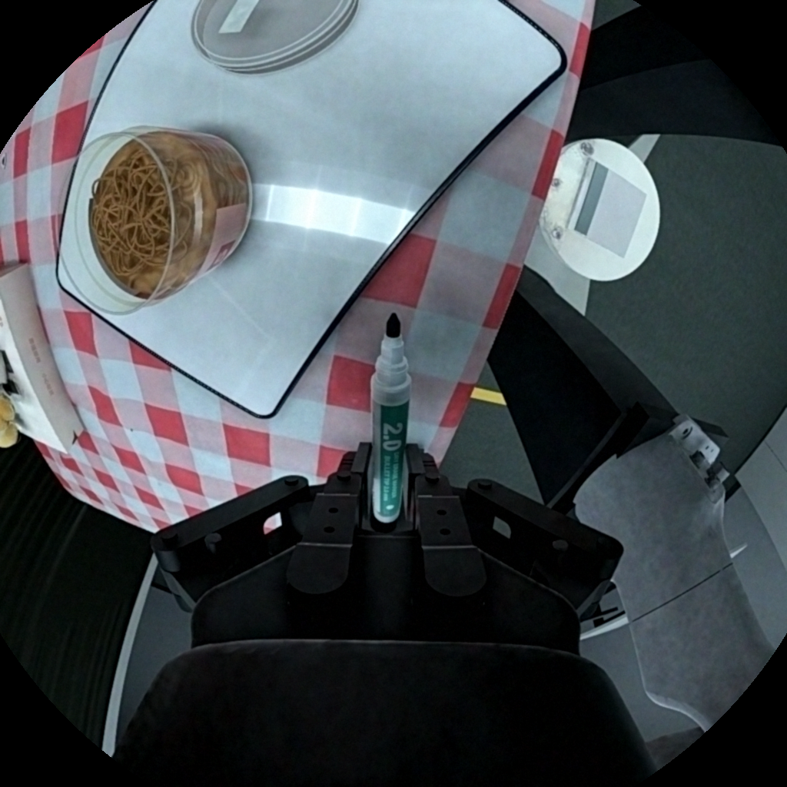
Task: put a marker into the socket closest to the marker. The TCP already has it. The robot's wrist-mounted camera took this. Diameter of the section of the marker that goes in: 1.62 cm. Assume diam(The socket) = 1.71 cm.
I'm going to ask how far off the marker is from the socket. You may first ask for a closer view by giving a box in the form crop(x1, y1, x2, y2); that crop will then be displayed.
crop(320, 420, 440, 540)
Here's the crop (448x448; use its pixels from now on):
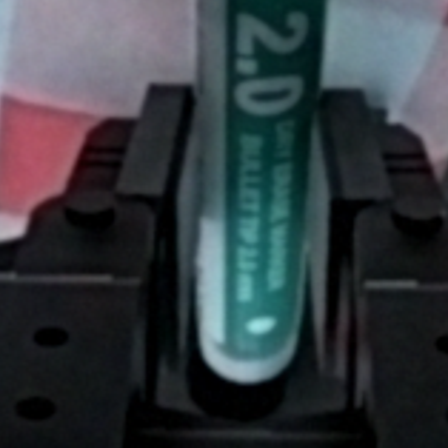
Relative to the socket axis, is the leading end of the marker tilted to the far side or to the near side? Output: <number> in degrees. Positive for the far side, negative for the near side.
0
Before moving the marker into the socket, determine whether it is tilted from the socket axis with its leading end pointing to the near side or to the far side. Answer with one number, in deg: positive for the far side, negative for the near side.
0
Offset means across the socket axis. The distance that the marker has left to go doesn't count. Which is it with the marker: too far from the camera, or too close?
Too far from the camera, 4.7 mm.
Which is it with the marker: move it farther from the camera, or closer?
Move it closer to the camera, 4.7 mm.
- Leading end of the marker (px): [247, 346]
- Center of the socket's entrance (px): [236, 376]
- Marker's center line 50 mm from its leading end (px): [254, 151]
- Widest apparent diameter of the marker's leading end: 92 px
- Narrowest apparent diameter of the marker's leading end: 76 px
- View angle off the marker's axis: 32°
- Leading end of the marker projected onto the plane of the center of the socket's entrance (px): [247, 353]
